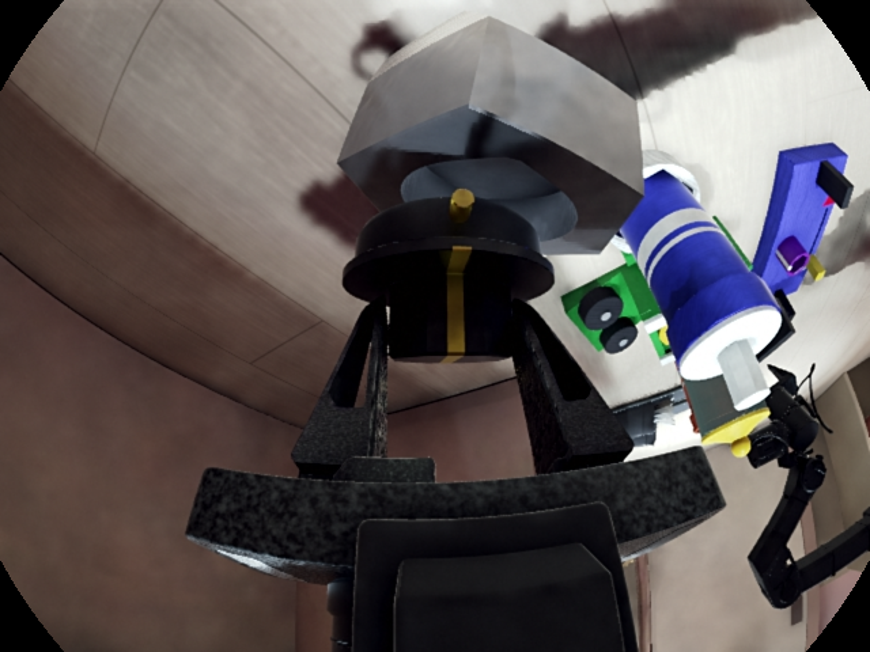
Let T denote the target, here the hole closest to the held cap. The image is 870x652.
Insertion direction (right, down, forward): [0.20, -0.98, 0.07]
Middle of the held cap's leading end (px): [447, 240]
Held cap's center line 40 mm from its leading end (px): [449, 343]

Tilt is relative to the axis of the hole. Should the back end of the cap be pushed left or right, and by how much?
Left, 11.9°

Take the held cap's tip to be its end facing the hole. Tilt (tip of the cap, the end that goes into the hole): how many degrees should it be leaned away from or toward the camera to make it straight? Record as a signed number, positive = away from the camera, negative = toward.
-5.3°

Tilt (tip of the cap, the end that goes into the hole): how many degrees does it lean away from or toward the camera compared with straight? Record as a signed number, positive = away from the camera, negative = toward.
5.3°
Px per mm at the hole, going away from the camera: 0.9
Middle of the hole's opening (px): [488, 209]
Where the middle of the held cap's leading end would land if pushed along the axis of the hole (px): [458, 188]

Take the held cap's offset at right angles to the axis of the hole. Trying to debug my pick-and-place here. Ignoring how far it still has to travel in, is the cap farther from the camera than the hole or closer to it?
Closer

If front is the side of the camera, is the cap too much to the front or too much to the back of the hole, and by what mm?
Too much to the front, 15.1 mm.
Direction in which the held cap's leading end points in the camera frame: [0.00, -0.99, 0.16]
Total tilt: 13.0 deg
